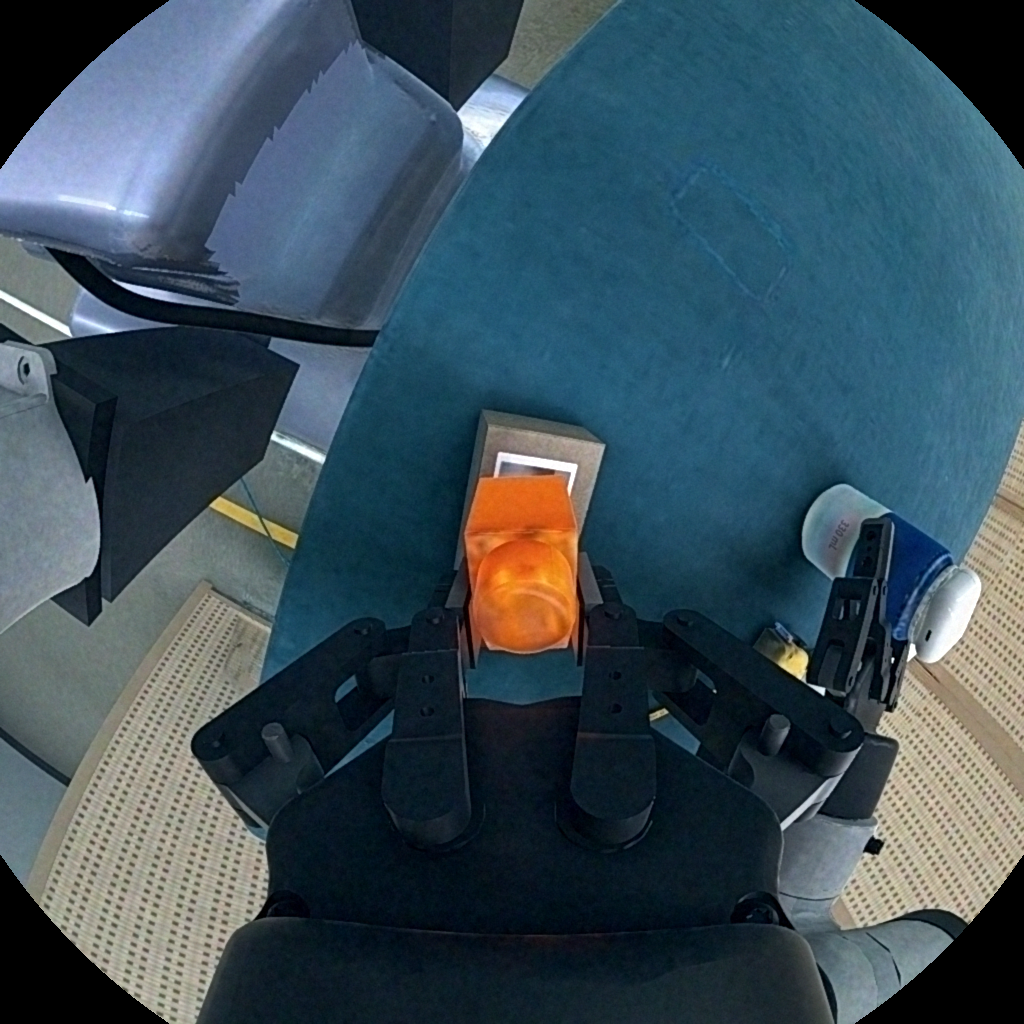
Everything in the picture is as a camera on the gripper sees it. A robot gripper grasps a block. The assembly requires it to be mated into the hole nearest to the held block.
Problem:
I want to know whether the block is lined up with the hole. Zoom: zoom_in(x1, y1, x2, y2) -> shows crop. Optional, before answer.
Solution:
zoom_in(280, 330, 640, 690)
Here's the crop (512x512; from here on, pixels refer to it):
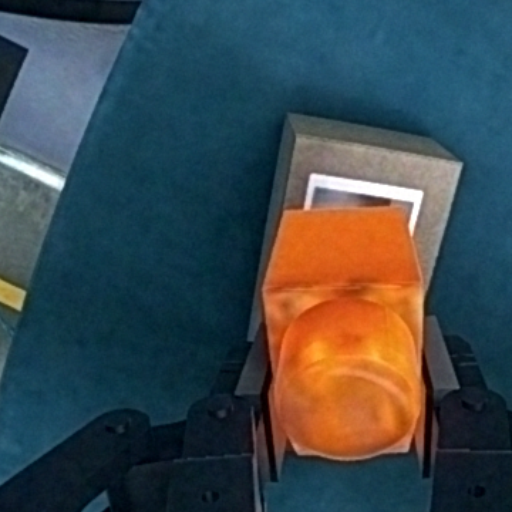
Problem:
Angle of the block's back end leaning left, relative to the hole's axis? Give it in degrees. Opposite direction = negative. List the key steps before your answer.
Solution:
Leading end at [348, 316]
50 mm back along its center line: [348, 445]
If it were straight, that would be at [391, 442]
The difference has a component of 42.0 px left
At about 5.13 px/mm, that's 42.0 / 5.13 = 8.2 mm
Its back end leans asin(8.2 / 50) = 9° that way, so its leading end points right
Final answer: 9
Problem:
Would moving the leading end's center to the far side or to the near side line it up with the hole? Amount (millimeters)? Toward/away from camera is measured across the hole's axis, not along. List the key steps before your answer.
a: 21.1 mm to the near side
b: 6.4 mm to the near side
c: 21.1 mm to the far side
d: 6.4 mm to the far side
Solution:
Leading end at [348, 316], hole at [343, 289]
Gap along the axis ≈ 26.6 mm
Pushed straight in, it lands at [333, 273]
Its miss has a component of 18.5 px to the near side
Scale that way ≈ 2.89 px/mm
Offset = 18.5 / 2.89 = 6.4 mm
Final answer: d
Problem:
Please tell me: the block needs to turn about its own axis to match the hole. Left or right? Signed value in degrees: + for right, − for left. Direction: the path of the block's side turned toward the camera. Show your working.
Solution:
Across its leading end, its midline runs from [293, 318] to [404, 314]
Matched to the hole, that would run from [293, 306] to [402, 326]
So it's rolled about 14° left
Final answer: 14
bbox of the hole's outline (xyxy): [278, 186, 415, 376]
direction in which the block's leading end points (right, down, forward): [0.03, -0.42, 0.91]
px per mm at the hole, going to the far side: 2.8
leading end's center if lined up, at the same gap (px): [359, 334]
